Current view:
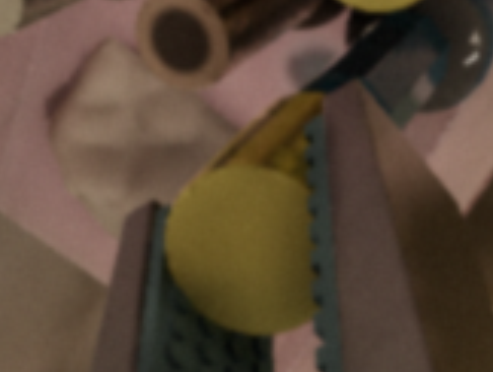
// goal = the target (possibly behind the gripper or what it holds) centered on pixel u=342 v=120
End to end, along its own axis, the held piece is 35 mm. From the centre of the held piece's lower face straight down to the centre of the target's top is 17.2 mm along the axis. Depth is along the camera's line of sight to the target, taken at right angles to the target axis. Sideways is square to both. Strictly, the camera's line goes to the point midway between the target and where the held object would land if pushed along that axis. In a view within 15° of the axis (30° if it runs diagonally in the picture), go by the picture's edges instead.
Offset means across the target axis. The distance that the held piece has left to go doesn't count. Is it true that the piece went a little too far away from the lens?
No

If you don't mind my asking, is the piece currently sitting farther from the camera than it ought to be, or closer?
closer

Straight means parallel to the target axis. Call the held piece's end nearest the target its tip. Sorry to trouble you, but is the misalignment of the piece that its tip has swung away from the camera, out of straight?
Yes

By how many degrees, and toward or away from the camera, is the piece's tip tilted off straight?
14 degrees, away from the camera.

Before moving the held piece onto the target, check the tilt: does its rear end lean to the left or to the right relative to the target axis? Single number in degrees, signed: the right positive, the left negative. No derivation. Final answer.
2

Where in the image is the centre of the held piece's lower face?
(313,164)

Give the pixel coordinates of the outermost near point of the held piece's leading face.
(362,110)

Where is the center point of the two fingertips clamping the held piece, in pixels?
(290,229)

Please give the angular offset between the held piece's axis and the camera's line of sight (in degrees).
20 degrees

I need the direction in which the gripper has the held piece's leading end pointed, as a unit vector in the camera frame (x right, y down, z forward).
[0.28, -0.33, 0.90]

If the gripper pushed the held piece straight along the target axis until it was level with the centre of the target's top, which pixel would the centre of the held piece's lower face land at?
(356,117)
